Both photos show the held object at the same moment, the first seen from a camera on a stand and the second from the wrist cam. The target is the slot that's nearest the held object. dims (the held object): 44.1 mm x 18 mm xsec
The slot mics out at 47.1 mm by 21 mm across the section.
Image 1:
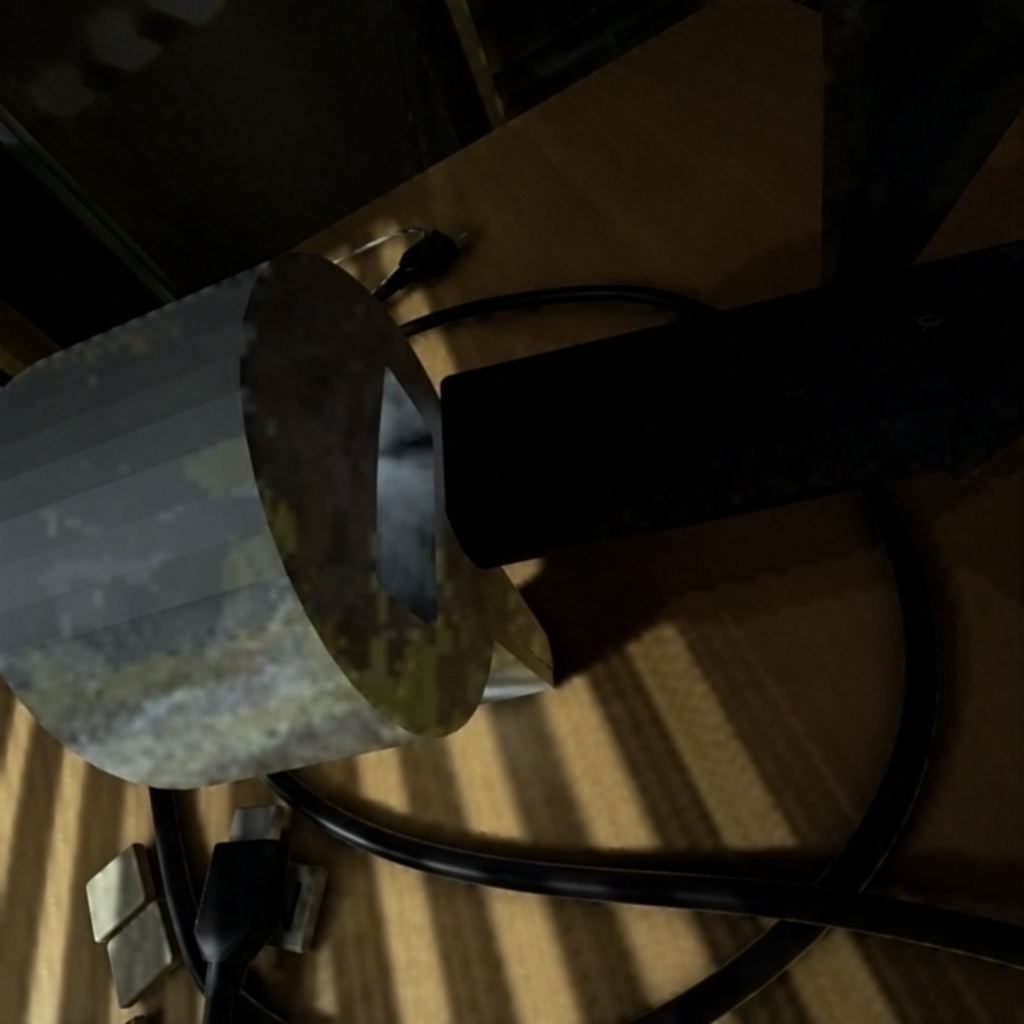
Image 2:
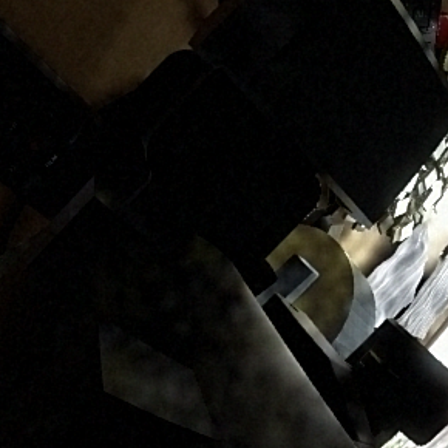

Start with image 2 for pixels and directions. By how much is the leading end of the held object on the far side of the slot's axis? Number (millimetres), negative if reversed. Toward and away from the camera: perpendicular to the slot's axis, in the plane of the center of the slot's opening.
+14
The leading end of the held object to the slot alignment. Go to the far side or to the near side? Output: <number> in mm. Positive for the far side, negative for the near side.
-14
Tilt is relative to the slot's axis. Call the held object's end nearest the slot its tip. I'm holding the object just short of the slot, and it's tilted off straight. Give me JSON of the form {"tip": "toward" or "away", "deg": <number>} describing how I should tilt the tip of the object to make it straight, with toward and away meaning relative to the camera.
{"tip": "away", "deg": 10}
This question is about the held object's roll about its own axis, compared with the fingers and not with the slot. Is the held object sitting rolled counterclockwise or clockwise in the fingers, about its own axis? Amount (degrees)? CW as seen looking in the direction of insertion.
9° clockwise
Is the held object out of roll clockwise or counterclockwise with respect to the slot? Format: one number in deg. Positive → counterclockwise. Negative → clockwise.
-9
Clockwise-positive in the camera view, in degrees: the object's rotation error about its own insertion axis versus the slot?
9°
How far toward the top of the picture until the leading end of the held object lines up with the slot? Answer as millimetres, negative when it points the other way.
+9
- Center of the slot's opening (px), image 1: (408, 490)
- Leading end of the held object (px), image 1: (452, 469)
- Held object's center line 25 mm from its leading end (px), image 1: (574, 441)
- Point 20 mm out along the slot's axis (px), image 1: (515, 457)
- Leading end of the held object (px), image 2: (241, 294)
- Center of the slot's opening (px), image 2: (273, 295)
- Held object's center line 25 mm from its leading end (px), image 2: (210, 272)
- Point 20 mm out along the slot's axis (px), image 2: (255, 281)
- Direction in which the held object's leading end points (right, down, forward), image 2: [0.62, 0.66, 0.43]
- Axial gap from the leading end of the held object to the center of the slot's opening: 4 mm
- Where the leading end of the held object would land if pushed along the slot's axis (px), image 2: (244, 296)
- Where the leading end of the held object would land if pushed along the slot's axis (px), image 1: (435, 474)
